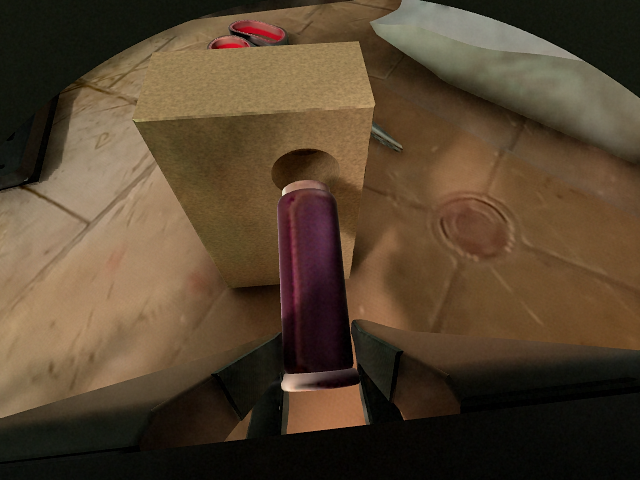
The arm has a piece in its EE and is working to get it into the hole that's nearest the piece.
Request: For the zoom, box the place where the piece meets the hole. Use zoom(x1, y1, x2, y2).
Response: zoom(130, 70, 450, 390)
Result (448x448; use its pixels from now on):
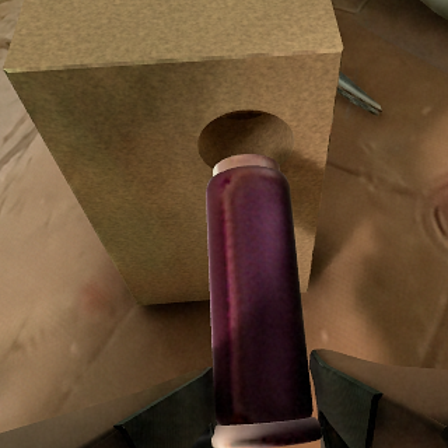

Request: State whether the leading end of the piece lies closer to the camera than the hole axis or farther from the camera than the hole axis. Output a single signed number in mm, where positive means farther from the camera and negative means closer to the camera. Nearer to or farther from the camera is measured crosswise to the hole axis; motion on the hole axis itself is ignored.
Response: -0.4

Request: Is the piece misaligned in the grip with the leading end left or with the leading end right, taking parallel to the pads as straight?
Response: Right

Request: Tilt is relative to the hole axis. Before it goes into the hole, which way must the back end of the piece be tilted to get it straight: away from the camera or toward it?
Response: The back end must be tilted 14° toward the camera.

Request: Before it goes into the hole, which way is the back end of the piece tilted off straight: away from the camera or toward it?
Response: The back end is tilted 14° away from the camera.
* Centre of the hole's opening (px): [246, 146]
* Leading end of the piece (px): [246, 168]
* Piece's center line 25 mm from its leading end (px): [253, 268]
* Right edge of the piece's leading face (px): [279, 166]
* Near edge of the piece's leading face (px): [244, 152]
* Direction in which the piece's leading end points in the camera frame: [-0.08, -0.95, 0.31]
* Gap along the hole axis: 7.7 mm
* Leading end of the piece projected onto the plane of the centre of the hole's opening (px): [244, 145]
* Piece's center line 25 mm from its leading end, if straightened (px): [253, 258]
